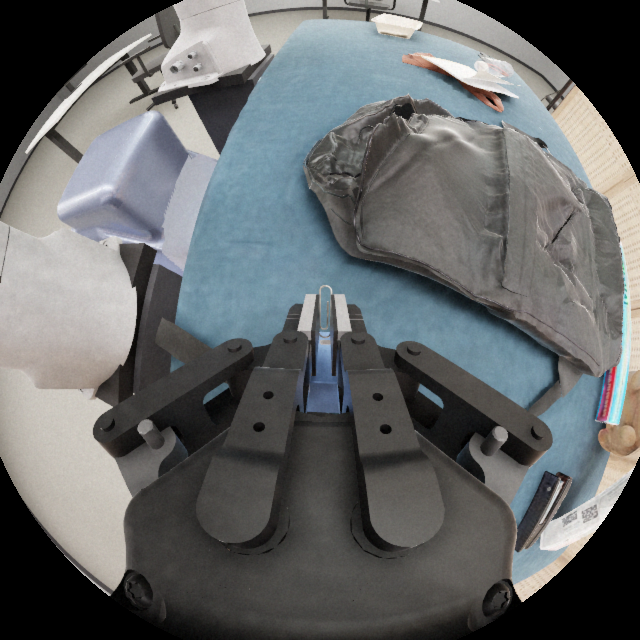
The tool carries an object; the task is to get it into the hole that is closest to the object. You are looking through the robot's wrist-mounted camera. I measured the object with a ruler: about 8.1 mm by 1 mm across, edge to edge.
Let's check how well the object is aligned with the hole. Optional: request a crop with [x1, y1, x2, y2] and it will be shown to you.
[270, 280, 400, 410]
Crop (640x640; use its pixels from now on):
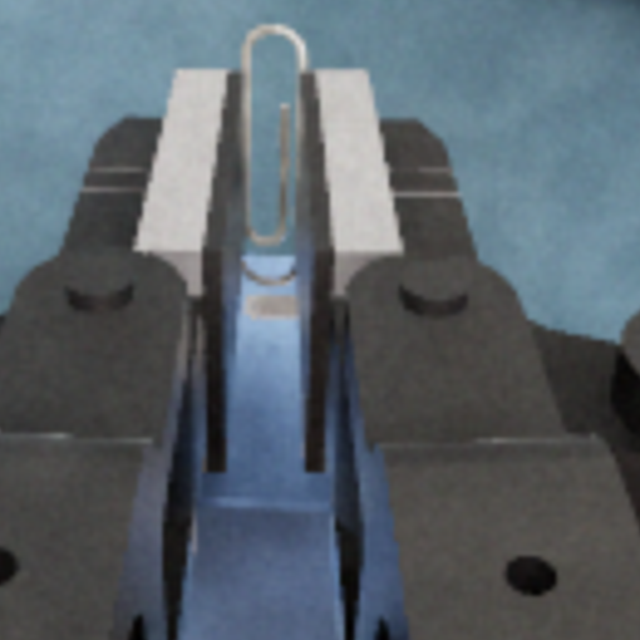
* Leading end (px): (266,285)
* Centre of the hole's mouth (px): (300,307)
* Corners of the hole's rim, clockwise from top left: (253,295), (347,299), (348,319), (251,315)
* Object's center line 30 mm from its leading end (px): (271,24)
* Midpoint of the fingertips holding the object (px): (269,187)
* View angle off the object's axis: 60 deg
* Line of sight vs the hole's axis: 59 deg
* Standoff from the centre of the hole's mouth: 9.9 mm
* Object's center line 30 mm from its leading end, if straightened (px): (272,25)
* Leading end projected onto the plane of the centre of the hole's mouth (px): (264,360)
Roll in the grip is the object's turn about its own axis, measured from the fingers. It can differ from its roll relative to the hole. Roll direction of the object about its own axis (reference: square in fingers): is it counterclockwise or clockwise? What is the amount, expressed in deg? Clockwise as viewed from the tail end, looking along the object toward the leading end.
Can't tell exactly from this view: somewhere between 34 deg clockwise and 2 deg clockwise. I'd look again from closer, or from another side.
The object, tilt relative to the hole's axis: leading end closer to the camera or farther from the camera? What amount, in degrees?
Closer, 1 deg
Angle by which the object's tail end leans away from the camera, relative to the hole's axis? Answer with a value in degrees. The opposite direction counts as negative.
1
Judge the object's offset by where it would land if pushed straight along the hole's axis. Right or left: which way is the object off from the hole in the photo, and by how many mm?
Left, 4.0 mm
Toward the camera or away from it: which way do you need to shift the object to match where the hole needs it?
Away
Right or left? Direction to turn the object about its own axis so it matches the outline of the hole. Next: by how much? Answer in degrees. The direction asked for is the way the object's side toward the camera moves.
Can't tell exactly from this view: somewhere between 9 deg left and 23 deg right. I'd look again from closer, or from another side.
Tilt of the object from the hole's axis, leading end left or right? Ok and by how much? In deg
0 deg
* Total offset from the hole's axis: 12.6 mm
